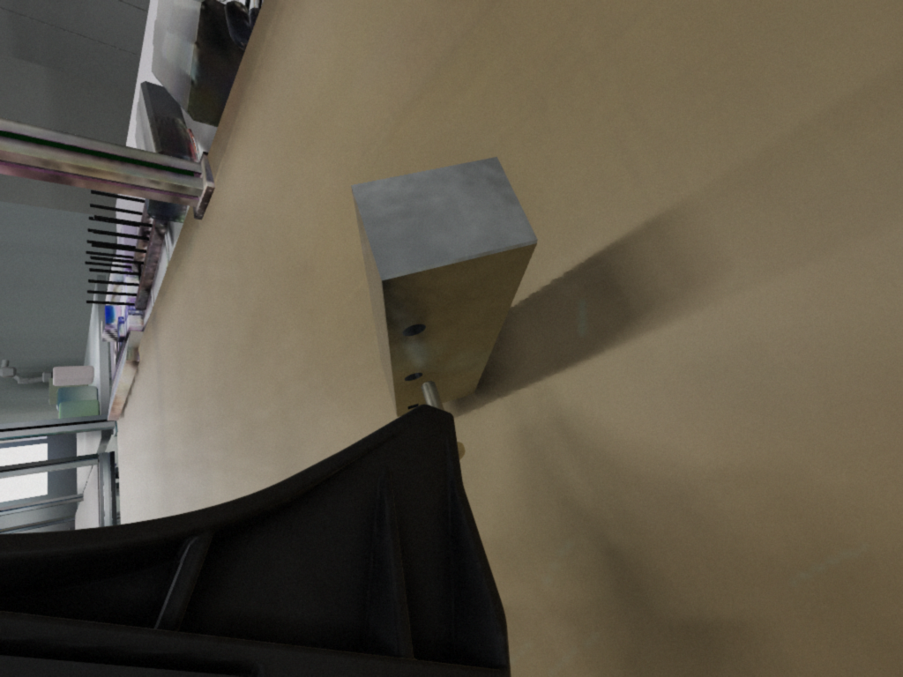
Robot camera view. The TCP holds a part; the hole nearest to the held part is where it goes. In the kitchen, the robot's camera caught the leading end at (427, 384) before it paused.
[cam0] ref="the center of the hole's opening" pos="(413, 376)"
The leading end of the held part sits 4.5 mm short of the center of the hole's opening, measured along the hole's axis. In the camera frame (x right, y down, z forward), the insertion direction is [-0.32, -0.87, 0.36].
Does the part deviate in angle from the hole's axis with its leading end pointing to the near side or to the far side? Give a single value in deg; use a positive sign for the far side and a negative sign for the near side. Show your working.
Leading end at (427, 384)
10 mm back along its center line: (435, 408)
If it were straight, that would be at (436, 410)
The difference has a component of 1.2 px to the near side
At about 0.68 px/mm, that's 1.2 / 0.68 = 1.8 mm
Its rear end leans asin(1.8 / 10) = 10° that way, so its leading end points to the far side
Answer: 10
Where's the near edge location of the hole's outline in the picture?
(412, 373)
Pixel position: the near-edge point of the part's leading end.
(426, 380)
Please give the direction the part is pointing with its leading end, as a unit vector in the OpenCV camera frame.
[-0.32, -0.79, 0.52]
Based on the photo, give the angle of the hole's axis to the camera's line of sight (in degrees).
72°
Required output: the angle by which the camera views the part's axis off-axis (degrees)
63°
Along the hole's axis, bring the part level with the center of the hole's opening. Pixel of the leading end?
(423, 372)
